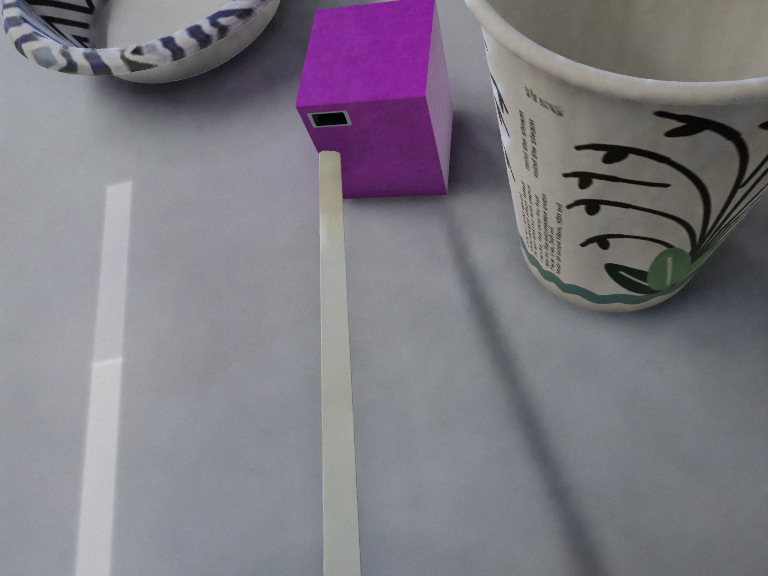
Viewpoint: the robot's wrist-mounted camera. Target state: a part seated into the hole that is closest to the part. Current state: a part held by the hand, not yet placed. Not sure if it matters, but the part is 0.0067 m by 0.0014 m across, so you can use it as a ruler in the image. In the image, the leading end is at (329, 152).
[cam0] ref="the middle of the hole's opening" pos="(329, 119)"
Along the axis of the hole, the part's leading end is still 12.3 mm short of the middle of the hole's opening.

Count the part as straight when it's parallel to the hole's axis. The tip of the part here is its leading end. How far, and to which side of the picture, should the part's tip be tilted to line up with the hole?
7° to the right

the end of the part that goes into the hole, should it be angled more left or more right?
right

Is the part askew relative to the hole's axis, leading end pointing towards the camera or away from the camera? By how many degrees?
Away, 18°

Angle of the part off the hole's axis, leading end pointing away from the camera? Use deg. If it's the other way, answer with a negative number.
18

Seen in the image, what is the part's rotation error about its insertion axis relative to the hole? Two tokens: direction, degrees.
clockwise 17

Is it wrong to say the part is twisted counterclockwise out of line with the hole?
Yes

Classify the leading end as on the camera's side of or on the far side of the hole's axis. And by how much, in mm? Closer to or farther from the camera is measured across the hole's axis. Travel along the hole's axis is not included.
Far side, 0.7 mm
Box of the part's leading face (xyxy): [319, 150, 340, 154]
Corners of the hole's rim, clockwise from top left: (310, 114), (343, 112), (348, 124), (316, 126)
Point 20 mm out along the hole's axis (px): (320, 169)
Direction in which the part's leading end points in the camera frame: [-0.08, -0.75, 0.66]
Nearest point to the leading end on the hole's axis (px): (324, 149)
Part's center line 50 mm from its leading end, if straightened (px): (304, 295)
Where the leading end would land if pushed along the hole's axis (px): (335, 121)
